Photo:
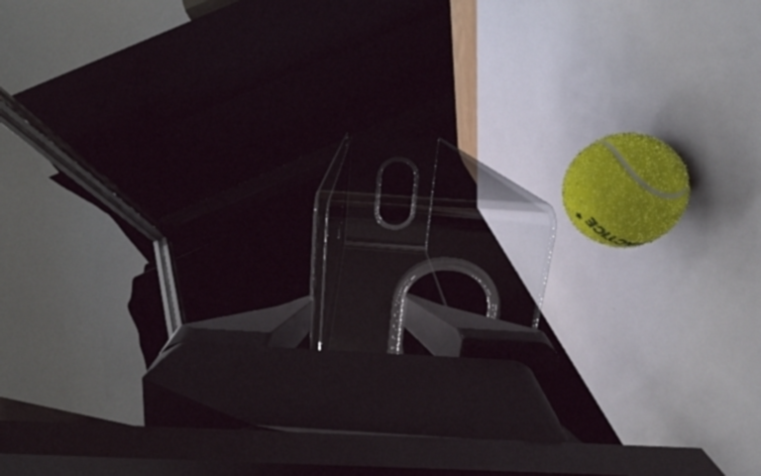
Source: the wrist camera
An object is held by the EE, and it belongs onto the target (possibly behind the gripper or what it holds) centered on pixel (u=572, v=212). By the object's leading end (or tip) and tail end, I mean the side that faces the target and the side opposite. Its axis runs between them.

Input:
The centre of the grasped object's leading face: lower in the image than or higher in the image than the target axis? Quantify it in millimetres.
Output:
11.3 mm higher

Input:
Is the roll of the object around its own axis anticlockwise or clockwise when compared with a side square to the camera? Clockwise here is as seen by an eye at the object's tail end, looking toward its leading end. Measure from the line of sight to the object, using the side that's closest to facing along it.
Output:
clockwise

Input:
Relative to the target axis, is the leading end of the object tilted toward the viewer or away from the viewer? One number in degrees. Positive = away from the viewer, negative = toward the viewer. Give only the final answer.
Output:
4

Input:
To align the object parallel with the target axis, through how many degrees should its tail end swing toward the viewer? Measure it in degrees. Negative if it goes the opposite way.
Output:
-4

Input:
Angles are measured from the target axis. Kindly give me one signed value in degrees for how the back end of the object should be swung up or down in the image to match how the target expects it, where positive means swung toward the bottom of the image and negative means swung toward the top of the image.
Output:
+28°

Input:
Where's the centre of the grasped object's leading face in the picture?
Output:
(460, 241)

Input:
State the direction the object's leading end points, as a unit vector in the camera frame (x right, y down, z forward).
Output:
[1.00, 0.07, 0.05]

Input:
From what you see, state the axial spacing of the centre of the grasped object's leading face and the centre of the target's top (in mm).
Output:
67.0

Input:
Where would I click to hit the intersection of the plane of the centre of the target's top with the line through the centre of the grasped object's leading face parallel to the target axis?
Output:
(565, 194)

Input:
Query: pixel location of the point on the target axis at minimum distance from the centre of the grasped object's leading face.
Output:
(468, 259)
